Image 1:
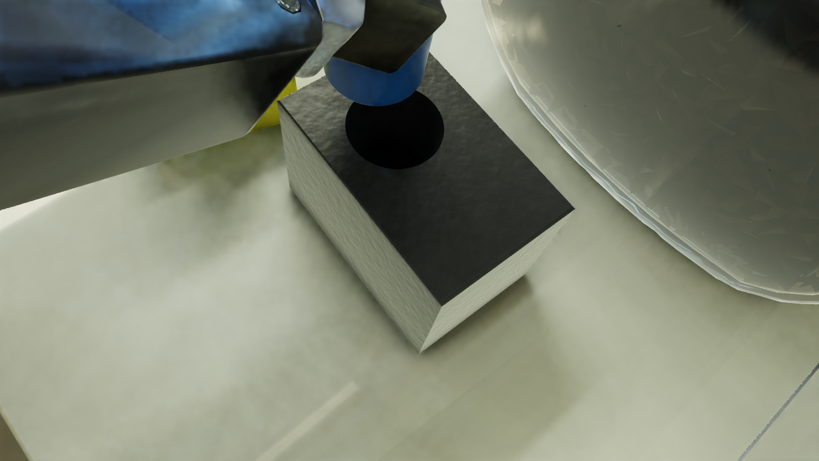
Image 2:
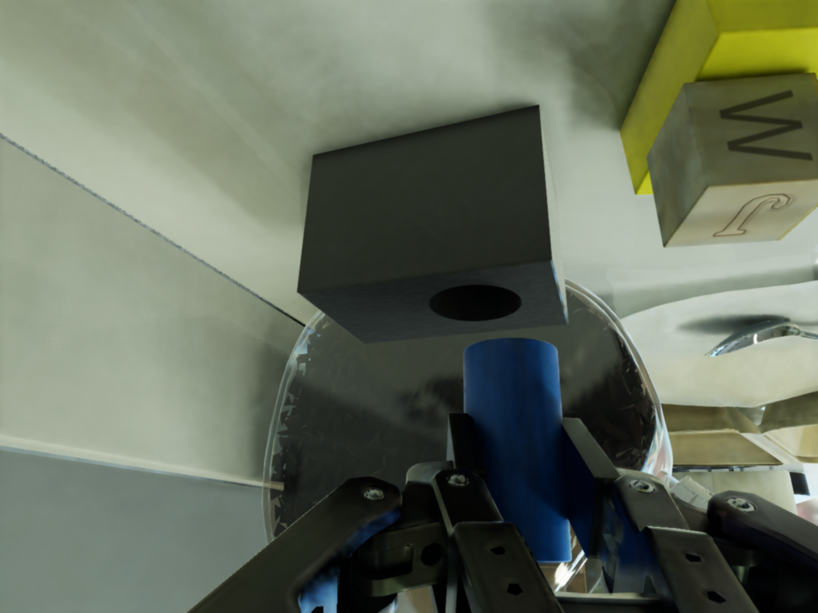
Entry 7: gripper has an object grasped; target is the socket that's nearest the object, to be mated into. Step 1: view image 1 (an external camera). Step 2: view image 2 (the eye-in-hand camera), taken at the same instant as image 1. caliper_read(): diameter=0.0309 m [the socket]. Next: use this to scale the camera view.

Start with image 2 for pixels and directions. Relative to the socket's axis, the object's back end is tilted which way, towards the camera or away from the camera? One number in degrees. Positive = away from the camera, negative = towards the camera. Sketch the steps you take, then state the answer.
If it were straight, the object would be seen about 72° from end-on
It's seen about 74° from end-on
Its back end leans 74 - 72 = 2° away from the camera, so its leading end points towards the camera
So: 2
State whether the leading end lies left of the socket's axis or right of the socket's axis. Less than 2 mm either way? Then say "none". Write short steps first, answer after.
Leading end at (509, 351), socket at (475, 304)
Gap along the axis ≈ 17.9 mm
Pushed straight in, it lands at (507, 299)
Its miss has a component of 32.6 px right
Scale that way ≈ 3.05 px/mm
Offset = 32.6 / 3.05 = 10.7 mm
So: Right
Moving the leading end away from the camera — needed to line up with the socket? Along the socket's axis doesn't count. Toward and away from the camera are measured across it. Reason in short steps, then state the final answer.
Image 2: leading end at (509, 351), socket at (475, 304)
Image 1: leading end at (373, 65), socket at (395, 125)
Let g be the gap along the axis, d the offset away from image 2's camera, and s the offset to the right in image 2
s ≈ 10.7 mm
In image 2 it looks 15.0 mm out along the axis: 0.92 g + 0.39 d - 0.01 s = 15.0
In image 1 it looks -8.6 mm across the axis (right is positive): 0.84 d - 0.54 s = -8.6
Solving: g = 17.8 mm, d = -3.4 mm
So: Yes
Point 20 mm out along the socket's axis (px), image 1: (400, 85)
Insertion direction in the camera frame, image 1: [-0.10, 0.42, 0.90]
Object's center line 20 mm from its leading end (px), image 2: (512, 414)
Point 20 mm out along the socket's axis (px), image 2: (476, 361)
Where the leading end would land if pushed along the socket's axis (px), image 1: (370, 102)
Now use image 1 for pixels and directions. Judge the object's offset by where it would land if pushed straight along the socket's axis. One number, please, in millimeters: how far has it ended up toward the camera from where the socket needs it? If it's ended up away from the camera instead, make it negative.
-7.5 mm
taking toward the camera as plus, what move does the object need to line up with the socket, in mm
+7.5 mm
